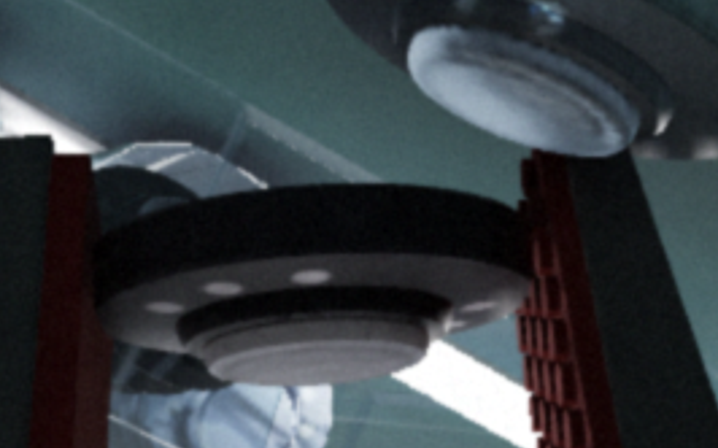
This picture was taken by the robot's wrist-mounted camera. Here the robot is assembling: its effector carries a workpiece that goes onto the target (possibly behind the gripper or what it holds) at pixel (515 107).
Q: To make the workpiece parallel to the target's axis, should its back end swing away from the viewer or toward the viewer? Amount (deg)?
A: 2° away
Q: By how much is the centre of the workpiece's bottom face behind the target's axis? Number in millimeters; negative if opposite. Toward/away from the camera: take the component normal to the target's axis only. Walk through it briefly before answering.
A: Leading end at (309, 245), target at (515, 107)
Gap along the axis ≈ 11.9 mm
Pushed straight on, it lands at (362, 116)
Its miss has a component of 64.9 px away from the viewer
Scale that way ≈ 3.9 px/mm
Offset = 64.9 / 3.9 = 16.6 mm
Answer: 16.6
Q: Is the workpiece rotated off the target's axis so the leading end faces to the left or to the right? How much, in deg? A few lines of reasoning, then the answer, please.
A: Leading end at (309, 245)
10 mm back along its center line: (317, 369)
If it were straight, that would be at (263, 360)
The difference has a component of 53.9 px to the right
At about 12.6 px/mm, that's 53.9 / 12.6 = 4.3 mm
Its back end leans asin(4.3 / 10) = 25° that way, so its leading end points to the left
Answer: 25° left
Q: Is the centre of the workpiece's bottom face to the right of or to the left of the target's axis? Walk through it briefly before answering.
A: Leading end at (309, 245), target at (515, 107)
Gap along the axis ≈ 11.9 mm
Pushed straight on, it lands at (362, 116)
Its miss has a component of 139.1 px to the left
Scale that way ≈ 12.6 px/mm
Offset = 139.1 / 12.6 = 11.0 mm
Answer: Left
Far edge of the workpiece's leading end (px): (300, 297)
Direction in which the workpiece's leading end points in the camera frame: [-0.06, -0.90, 0.42]
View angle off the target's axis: 71°
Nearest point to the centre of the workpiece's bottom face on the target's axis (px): (461, 252)
